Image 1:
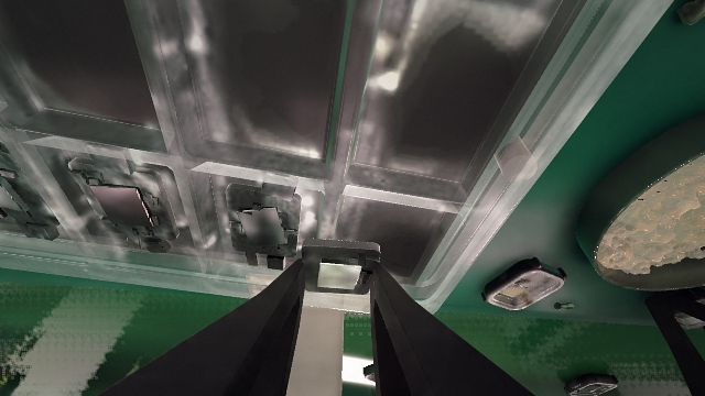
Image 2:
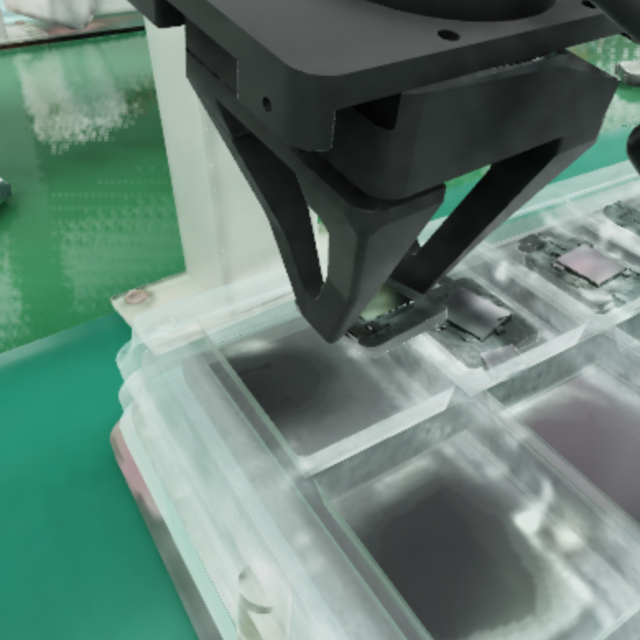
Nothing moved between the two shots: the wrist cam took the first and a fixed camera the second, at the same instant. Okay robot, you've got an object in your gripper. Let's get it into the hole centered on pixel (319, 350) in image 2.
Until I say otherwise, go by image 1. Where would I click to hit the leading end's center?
(339,266)
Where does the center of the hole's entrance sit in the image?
(382,260)
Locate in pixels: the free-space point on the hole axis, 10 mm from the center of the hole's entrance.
(383,281)
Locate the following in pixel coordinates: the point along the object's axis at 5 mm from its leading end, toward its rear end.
(338,277)
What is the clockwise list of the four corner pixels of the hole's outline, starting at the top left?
(343,195), (465,215), (408,305), (320,294)
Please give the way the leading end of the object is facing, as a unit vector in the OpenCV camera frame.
[0.02, -0.72, 0.69]
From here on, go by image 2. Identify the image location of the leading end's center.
(370,313)
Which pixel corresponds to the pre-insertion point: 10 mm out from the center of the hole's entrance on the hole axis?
(317,321)
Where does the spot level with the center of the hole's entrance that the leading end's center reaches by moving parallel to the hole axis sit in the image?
(370,324)
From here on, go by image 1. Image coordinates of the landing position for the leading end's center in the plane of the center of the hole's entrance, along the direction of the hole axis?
(339,258)
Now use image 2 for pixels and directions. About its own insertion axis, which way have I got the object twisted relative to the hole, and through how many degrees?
Counterclockwise, through 6 degrees.
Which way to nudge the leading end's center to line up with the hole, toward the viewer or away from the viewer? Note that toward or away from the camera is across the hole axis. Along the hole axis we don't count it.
Toward
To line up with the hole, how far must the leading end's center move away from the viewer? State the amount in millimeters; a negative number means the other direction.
-11.1
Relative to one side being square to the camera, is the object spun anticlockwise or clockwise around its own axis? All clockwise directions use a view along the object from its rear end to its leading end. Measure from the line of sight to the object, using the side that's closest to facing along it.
Anticlockwise
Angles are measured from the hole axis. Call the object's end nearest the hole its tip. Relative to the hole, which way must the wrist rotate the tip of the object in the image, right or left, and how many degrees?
Left, 5 degrees
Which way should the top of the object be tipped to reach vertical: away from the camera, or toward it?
toward
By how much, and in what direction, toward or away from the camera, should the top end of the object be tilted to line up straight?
5° toward the camera
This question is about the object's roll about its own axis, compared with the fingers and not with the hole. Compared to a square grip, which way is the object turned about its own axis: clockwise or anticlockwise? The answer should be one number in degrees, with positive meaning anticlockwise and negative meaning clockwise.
-1
